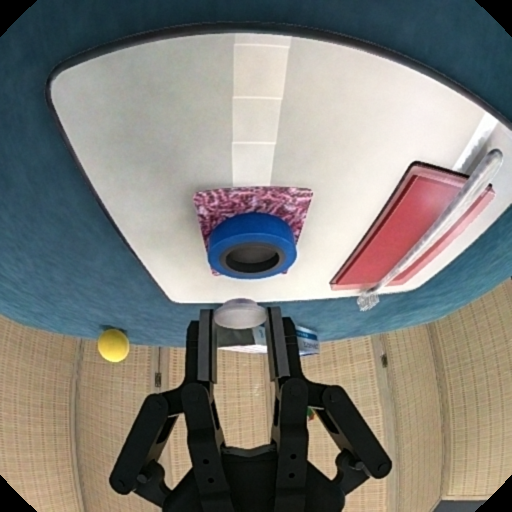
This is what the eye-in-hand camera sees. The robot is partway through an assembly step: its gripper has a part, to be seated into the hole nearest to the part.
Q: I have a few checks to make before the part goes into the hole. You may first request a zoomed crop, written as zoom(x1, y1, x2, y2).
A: zoom(180, 210, 310, 340)
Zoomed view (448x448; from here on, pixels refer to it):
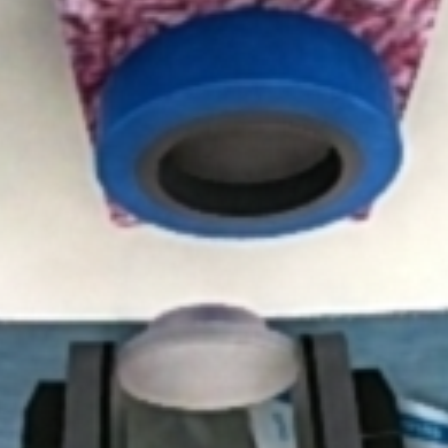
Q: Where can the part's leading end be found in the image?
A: [206, 330]
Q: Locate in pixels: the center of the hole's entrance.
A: [249, 174]
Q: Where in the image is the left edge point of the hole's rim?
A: [156, 177]
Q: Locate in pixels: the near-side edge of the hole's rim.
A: [250, 123]
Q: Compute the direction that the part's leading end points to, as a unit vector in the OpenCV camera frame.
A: [-0.07, -0.80, 0.60]
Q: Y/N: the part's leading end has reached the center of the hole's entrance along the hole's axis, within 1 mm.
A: no
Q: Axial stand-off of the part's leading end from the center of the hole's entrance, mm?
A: 22.8 mm
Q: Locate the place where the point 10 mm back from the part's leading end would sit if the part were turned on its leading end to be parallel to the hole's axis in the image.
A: [208, 390]
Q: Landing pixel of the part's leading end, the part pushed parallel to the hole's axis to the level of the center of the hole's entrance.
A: [203, 204]
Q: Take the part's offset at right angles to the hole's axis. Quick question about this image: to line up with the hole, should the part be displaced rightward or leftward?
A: It should be displaced rightward.
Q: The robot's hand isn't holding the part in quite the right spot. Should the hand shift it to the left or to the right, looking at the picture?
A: It should shift it to the right.
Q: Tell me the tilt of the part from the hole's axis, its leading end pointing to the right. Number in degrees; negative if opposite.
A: -1
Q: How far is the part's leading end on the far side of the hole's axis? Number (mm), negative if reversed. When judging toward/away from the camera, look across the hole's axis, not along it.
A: 10.0
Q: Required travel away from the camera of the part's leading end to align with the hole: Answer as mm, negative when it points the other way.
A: -10.0
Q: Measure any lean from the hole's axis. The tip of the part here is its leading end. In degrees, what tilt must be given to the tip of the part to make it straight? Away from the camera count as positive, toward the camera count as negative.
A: -6°
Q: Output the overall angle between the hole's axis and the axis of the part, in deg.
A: 6°
